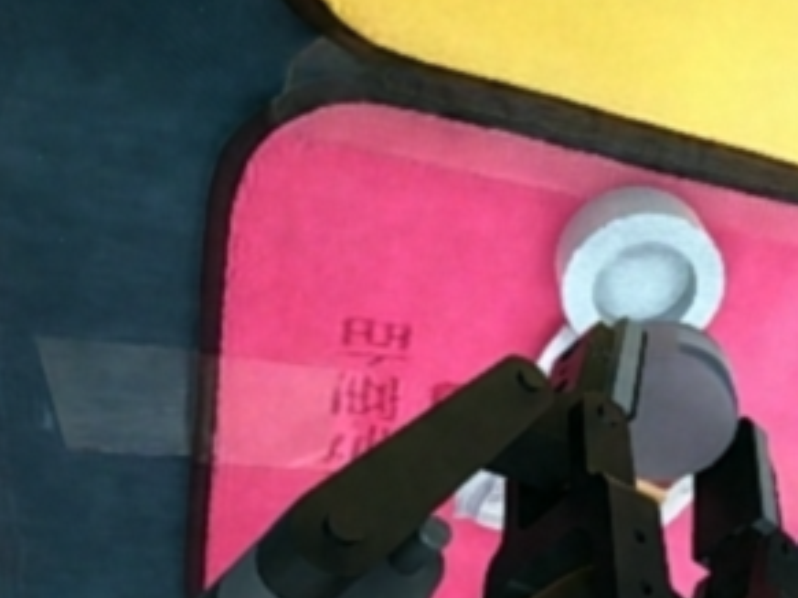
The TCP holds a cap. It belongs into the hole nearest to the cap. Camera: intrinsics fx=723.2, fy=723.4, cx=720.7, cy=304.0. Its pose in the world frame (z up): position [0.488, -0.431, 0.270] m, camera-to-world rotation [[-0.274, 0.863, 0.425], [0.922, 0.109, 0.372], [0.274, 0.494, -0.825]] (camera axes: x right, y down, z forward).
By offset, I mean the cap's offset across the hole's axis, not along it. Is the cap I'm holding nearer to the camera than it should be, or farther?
It's nearer than it should be.
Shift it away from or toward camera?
Away
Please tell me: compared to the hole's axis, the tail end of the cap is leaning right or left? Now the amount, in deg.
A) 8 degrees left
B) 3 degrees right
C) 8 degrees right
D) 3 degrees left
A
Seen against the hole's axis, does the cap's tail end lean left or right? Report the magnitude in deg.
Left, 8 degrees
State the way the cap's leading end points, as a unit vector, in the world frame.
[0.06, 0.19, -0.98]
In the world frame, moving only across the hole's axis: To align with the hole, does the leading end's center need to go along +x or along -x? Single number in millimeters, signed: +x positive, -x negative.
10.8
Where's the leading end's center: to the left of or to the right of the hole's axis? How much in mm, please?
Left, 5.3 mm
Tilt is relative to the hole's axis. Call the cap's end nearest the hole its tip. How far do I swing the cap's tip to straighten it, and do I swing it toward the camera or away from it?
9°, toward the camera
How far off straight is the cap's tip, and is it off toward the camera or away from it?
9°, away from the camera
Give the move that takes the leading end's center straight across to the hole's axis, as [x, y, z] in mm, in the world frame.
[10.8, 12.7, 0.0]
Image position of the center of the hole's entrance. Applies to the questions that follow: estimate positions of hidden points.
(645, 290)
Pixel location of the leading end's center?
(662, 382)
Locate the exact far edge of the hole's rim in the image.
(660, 331)
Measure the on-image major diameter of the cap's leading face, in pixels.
140 px
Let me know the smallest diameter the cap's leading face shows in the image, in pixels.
120 px
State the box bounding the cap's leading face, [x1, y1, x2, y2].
[592, 319, 731, 440]
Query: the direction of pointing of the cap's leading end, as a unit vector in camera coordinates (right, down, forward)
[-0.11, -0.41, 0.91]
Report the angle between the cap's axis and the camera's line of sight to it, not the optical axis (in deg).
30 degrees
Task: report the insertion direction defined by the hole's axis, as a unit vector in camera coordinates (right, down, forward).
[-0.27, -0.49, 0.83]
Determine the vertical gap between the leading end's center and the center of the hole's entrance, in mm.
77.2 mm
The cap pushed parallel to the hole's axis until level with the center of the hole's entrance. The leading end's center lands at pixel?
(619, 260)
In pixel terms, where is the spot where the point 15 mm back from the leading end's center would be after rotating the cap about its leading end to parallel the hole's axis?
(674, 415)
